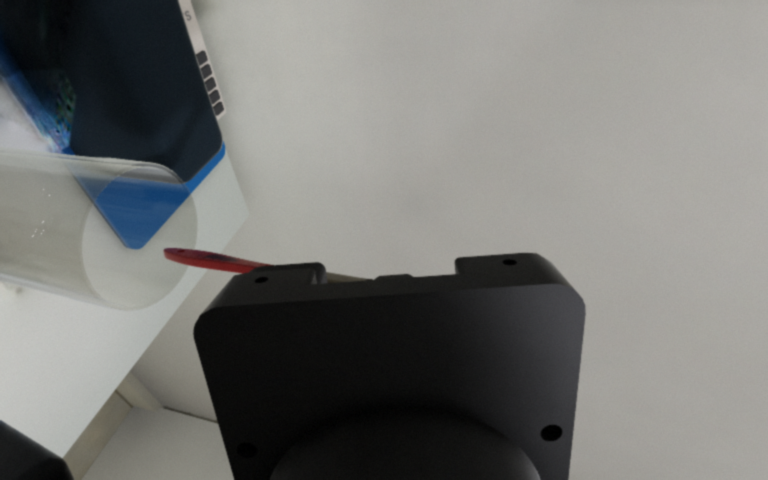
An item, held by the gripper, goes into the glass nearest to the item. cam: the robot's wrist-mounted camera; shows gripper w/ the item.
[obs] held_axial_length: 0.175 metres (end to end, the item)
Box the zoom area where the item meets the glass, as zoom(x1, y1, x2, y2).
zoom(10, 160, 280, 430)
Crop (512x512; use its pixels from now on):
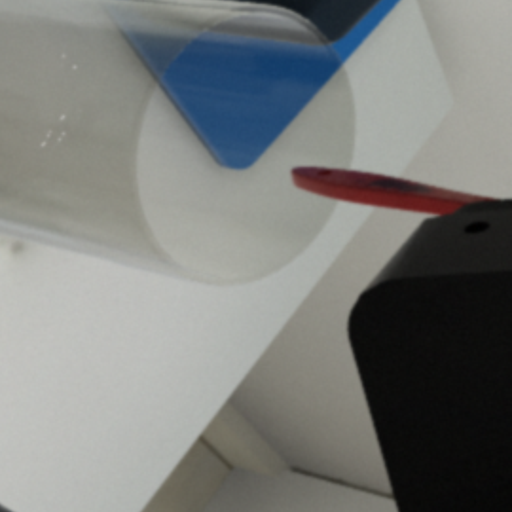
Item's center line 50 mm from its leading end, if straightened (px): [439, 202]

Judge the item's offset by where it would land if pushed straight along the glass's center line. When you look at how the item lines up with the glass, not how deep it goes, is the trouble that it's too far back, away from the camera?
Yes

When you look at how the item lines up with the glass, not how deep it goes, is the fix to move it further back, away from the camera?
No

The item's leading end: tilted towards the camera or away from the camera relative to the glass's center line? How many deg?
Away, 14°

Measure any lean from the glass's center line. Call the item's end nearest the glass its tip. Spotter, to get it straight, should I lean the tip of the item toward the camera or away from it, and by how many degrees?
Toward the camera, 14°

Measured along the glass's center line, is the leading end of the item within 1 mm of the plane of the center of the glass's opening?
No
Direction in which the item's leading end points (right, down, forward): [-0.88, -0.10, 0.46]
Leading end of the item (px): [294, 175]
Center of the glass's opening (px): [262, 147]
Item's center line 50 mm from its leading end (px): [411, 196]
